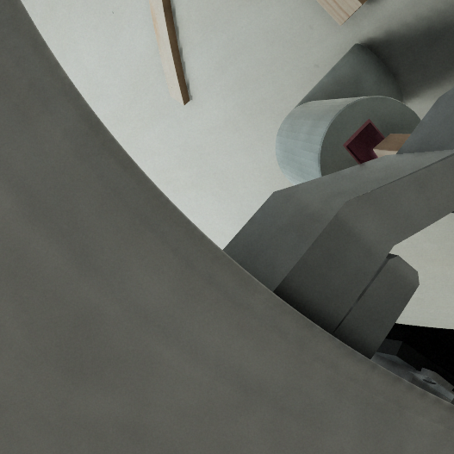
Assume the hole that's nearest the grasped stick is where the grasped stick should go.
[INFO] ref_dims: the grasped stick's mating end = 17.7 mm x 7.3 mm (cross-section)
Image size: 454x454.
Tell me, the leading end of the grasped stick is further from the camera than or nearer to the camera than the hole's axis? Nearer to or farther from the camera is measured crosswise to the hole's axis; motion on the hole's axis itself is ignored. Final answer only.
Further
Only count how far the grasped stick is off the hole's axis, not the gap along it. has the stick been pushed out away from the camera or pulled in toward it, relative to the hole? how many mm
pushed out away from the camera, 1.8 mm
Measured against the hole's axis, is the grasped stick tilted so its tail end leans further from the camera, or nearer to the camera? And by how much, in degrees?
Further, 1°
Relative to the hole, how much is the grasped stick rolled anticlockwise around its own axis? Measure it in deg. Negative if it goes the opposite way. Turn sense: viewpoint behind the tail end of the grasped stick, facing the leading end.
-7
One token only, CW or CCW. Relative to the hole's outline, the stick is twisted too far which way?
CW
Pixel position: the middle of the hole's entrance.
[379, 159]
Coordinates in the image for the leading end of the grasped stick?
[397, 165]
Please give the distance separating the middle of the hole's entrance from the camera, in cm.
12.9 cm
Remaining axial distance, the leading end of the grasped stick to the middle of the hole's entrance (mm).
7.8 mm
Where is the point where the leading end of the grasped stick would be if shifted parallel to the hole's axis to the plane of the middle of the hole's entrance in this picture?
[384, 162]
